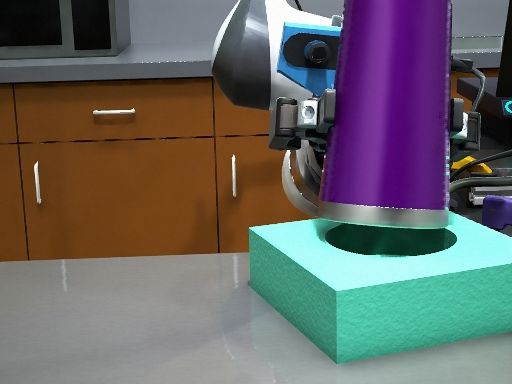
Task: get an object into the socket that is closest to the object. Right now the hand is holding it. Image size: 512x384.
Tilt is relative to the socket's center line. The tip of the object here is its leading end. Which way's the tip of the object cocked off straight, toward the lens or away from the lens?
Toward

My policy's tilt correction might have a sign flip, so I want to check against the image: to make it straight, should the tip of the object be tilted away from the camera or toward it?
The tip should be tilted away from the camera.

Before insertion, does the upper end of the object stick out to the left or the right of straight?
right

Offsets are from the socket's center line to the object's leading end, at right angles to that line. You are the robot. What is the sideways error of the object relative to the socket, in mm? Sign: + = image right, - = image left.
-5 mm

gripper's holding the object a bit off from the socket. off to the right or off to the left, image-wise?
to the left

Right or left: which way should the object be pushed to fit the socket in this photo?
It should be pushed to the right.
